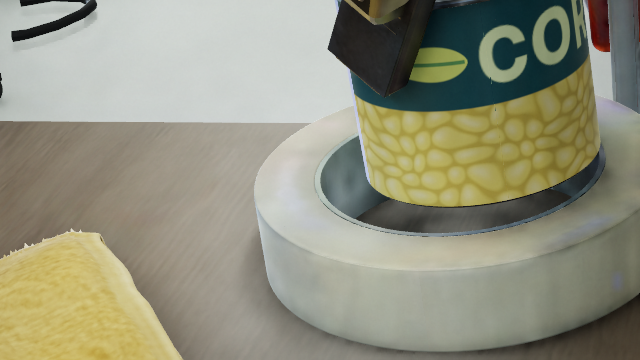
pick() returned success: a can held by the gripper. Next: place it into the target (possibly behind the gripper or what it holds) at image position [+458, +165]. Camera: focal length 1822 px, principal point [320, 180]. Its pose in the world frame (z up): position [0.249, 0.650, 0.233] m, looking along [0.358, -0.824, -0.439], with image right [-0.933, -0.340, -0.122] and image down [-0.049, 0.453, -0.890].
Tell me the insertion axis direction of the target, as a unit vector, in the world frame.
[0.00, 0.00, -1.00]
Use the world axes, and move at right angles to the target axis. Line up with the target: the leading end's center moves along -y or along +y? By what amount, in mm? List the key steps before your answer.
Move right ≈ -6.7 mm, along [-0.95, -0.31, 0.00]
Move to the far side ≈ 4.3 mm, along [0.31, -0.95, 0.00]
y: -6.7 × -0.31 + 4.3 × -0.95 = -2.0 mm
Final answer: -y, 2.0 mm
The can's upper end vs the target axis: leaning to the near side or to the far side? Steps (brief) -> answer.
If it were straight, the can would be seen about 64° from end-on
It's seen about 67° from end-on
Its upper end leans 67 - 64 = 3° to the far side, so its leading end points to the near side
Final answer: Far side
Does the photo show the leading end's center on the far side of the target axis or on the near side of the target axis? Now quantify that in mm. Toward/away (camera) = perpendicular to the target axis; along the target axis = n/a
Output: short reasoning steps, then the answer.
Leading end at [482, 156], target at [458, 165]
Gap along the axis ≈ 4.1 mm
Pushed straight in, it lands at [483, 170]
Its miss has a component of 6.9 px to the near side
Scale that way ≈ 1.62 px/mm
Offset = 6.9 / 1.62 = 4.3 mm
Final answer: Near side, 4.3 mm
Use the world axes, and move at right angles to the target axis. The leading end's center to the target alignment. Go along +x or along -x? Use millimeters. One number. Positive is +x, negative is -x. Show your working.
Move right ≈ -6.7 mm, along [-0.95, -0.31, 0.00]
Move to the far side ≈ 4.3 mm, along [0.31, -0.95, 0.00]
x: -6.7 × -0.95 + 4.3 × 0.31 = 7.7 mm
Final answer: 7.7
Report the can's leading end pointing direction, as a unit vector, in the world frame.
[-0.07, 0.03, -1.00]
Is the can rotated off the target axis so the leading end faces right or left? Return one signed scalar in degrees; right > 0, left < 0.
3
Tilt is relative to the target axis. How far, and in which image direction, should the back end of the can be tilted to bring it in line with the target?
3° to the right
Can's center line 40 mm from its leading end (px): [461, 17]
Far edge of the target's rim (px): [453, 108]
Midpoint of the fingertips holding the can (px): [451, 41]
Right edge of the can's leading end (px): [600, 139]
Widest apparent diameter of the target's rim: 281 px
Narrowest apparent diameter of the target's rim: 123 px
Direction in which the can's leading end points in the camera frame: [0.17, 0.90, 0.39]
